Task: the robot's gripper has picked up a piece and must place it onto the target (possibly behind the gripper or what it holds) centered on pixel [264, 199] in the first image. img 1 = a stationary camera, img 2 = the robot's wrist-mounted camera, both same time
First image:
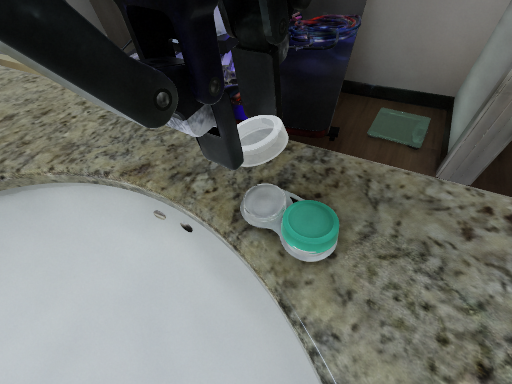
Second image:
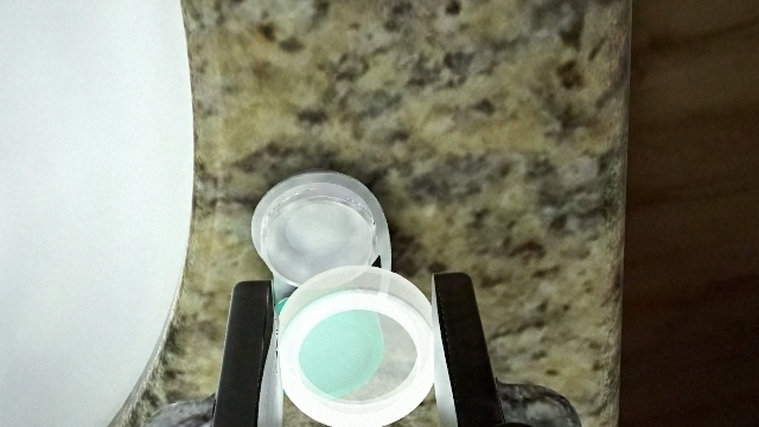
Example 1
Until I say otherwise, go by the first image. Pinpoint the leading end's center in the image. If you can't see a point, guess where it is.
x=258, y=145
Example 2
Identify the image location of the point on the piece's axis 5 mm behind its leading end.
x=255, y=137
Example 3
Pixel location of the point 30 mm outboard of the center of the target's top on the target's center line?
x=259, y=165
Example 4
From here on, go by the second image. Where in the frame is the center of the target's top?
x=319, y=245
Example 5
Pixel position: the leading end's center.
x=357, y=339
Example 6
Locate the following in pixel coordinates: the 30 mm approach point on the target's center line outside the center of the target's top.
x=327, y=333
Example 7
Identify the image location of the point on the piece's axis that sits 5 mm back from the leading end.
x=357, y=352
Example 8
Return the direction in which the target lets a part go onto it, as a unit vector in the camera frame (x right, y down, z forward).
[-0.11, -0.57, 0.82]
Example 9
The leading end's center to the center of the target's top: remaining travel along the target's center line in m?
0.0369 m
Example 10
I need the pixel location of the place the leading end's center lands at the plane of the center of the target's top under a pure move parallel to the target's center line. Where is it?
x=342, y=228
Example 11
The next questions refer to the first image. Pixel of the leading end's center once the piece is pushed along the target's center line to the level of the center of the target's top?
x=263, y=190
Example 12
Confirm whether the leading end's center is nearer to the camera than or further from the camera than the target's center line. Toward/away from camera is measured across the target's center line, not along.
Further
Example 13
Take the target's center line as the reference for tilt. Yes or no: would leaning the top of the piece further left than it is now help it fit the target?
no
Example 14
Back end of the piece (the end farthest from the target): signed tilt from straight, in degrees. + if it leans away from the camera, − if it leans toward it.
6.5°
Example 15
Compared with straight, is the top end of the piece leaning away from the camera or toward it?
Away
